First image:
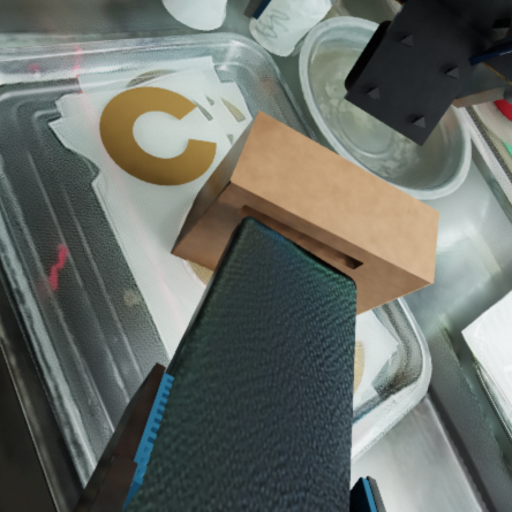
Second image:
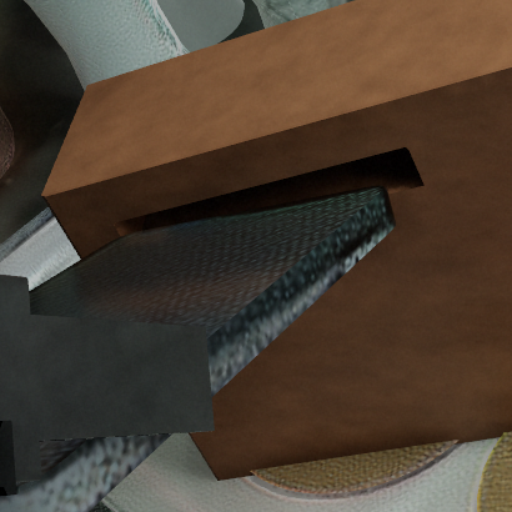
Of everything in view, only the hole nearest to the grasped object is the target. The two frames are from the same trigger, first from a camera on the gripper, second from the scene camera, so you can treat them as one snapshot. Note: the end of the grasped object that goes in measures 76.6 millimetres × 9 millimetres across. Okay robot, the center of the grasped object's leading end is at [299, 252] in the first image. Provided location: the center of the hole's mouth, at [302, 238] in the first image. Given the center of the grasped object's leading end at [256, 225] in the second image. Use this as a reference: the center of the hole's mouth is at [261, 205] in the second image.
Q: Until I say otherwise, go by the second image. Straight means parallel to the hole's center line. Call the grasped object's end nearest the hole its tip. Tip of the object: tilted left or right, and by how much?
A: Right by 19°
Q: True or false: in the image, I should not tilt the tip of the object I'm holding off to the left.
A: False
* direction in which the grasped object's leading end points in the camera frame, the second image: [0.52, -0.32, 0.79]
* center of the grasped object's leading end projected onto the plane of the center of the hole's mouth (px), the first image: [302, 238]
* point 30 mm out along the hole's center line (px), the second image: [243, 283]
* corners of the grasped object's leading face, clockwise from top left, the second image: [131, 231], [386, 182], [396, 219], [141, 264]
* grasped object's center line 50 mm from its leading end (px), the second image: [162, 294]
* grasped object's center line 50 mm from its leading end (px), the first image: [284, 314]
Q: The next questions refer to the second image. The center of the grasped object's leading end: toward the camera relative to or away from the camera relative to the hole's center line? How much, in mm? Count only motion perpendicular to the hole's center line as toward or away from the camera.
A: 0 mm
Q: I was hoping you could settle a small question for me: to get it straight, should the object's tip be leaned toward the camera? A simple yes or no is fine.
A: Yes
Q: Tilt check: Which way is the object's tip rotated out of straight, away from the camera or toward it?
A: The tip is rotated 16° away from the camera.
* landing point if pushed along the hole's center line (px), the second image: [261, 203]
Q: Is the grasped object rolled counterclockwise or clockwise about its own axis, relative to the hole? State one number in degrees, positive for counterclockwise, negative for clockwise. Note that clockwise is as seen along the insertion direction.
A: 0
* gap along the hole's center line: 9 mm
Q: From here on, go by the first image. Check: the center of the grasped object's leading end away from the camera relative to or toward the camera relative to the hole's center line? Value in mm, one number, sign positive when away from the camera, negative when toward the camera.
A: 0
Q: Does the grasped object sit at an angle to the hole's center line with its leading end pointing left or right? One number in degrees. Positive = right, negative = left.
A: -1
